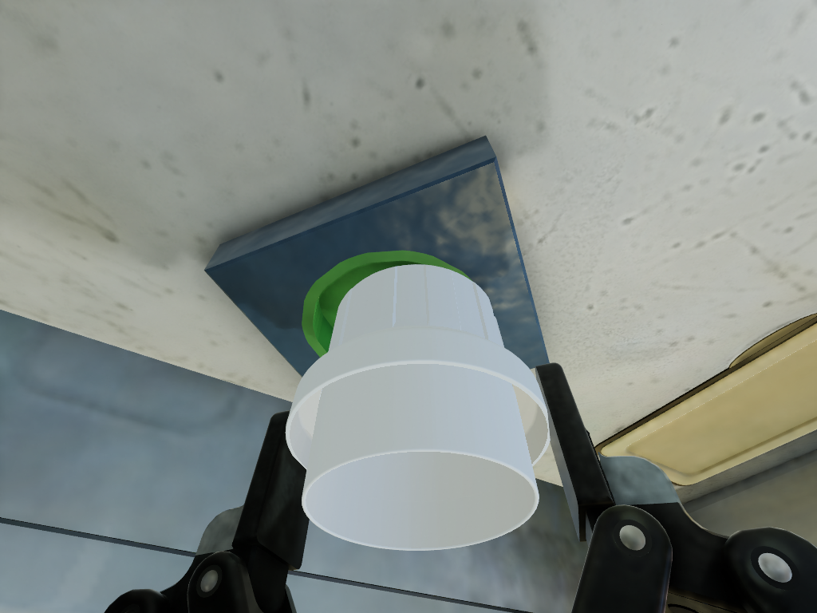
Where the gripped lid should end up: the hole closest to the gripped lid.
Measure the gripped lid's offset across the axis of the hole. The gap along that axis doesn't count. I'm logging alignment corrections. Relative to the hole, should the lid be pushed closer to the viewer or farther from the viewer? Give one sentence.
It should be pushed farther from the viewer.
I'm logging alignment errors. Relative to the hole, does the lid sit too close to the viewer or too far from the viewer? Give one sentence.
It sits too close to the viewer.
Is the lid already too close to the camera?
Yes
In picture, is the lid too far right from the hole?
Yes
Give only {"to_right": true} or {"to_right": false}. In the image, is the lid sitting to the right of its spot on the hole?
{"to_right": true}
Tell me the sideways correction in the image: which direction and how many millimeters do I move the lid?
Left, 7.6 mm
